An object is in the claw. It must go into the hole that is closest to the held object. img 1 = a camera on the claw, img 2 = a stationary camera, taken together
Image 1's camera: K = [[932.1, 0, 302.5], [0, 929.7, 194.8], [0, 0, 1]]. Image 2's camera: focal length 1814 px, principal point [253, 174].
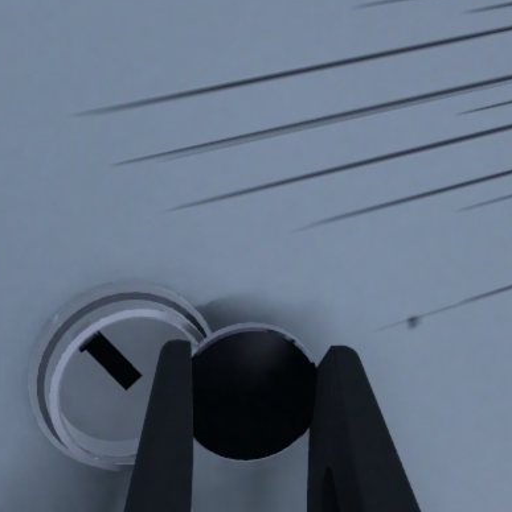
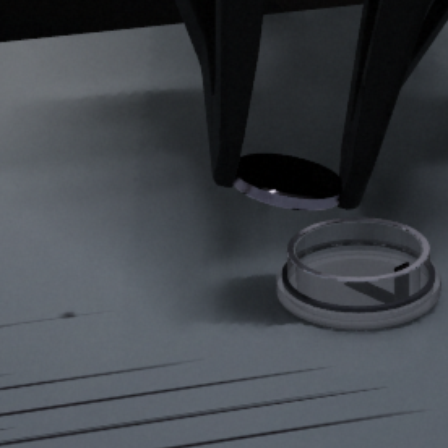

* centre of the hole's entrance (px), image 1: [136, 390]
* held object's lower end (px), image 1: [247, 387]
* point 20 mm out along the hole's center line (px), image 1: [169, 444]
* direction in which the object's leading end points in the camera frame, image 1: [-0.17, -0.21, 0.96]
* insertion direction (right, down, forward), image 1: [-0.38, -0.16, 0.91]
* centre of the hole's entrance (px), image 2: [358, 247]
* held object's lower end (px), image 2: [285, 191]
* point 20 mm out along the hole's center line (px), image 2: [357, 145]
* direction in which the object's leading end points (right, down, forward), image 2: [-0.18, 0.92, 0.34]
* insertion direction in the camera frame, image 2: [0.03, 0.91, 0.41]
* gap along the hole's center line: 13.6 mm
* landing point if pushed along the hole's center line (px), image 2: [287, 260]
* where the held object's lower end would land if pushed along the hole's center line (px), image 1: [219, 357]
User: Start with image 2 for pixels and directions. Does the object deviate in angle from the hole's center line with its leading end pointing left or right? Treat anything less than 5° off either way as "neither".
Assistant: left
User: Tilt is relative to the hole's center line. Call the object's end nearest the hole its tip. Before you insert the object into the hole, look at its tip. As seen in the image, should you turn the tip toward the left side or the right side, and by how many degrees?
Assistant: The right side, 12 degrees
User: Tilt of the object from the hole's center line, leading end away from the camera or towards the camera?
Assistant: towards
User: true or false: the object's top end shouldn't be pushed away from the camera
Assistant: true
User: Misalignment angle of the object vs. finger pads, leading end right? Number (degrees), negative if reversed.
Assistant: 0
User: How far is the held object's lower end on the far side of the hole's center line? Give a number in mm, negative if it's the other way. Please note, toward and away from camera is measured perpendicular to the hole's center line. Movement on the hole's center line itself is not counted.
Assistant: -4.8
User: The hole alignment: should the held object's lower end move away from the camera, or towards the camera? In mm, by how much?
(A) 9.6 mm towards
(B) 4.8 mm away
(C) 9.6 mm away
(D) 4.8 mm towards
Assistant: B
